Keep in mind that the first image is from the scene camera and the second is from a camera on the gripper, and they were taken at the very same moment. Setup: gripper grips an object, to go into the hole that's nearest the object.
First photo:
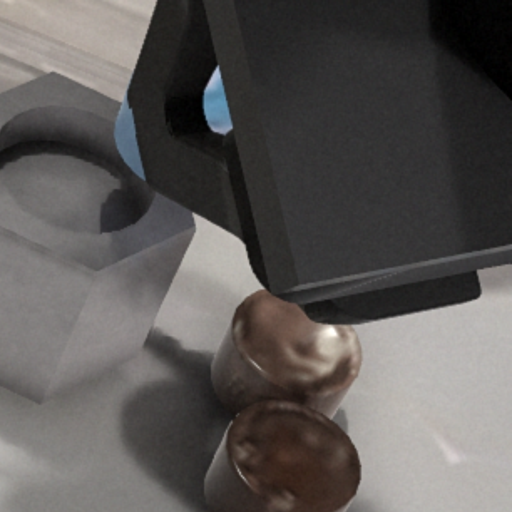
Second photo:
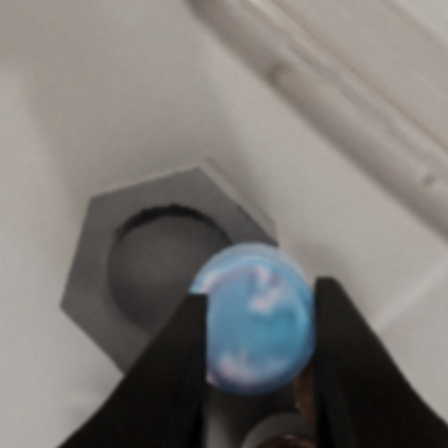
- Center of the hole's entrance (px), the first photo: [74, 168]
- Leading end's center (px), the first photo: [180, 148]
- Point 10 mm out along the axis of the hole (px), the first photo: [95, 119]
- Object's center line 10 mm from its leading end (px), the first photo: [201, 98]
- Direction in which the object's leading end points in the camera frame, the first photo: [-0.23, 0.61, 0.76]
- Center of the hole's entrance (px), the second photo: [169, 276]
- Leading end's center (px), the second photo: [251, 304]
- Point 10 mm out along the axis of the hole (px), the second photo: [161, 291]
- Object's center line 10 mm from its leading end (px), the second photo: [249, 321]
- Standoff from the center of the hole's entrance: 5 mm
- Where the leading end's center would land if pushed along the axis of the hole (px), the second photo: [251, 296]
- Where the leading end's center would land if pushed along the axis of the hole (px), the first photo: [169, 172]
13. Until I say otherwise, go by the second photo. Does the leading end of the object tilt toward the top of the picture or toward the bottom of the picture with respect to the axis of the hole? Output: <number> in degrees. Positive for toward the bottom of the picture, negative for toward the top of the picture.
0.5
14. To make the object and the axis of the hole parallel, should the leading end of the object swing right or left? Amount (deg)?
Left, 0.8°
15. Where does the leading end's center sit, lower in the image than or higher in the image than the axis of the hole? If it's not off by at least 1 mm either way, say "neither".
Lower
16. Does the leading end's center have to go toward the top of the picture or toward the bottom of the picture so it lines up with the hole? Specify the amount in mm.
Up, 3 mm
